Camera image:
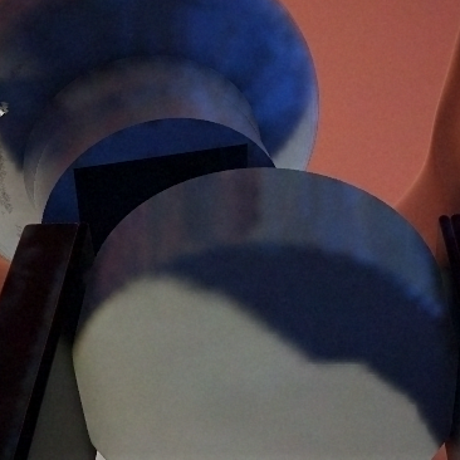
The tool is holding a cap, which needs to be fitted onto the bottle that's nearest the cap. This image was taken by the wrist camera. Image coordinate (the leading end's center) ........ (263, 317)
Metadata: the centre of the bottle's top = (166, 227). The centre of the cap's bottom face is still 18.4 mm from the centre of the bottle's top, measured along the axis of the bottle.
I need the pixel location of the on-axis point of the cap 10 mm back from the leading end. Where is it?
(263, 383)

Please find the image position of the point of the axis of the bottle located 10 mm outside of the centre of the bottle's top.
(183, 277)

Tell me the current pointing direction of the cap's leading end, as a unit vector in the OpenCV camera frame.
[0.06, -0.56, 0.82]

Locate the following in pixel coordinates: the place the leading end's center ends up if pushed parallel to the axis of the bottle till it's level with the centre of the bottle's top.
(222, 223)

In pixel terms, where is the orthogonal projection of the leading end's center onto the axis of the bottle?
(200, 324)

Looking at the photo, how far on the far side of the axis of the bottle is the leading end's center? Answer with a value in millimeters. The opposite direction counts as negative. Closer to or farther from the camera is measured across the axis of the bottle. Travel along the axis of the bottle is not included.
2.5

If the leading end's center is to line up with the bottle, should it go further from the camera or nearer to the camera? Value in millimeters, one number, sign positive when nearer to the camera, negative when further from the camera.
2.5

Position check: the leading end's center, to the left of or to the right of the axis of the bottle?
right

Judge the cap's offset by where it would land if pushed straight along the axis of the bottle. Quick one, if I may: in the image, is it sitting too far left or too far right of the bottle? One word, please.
right
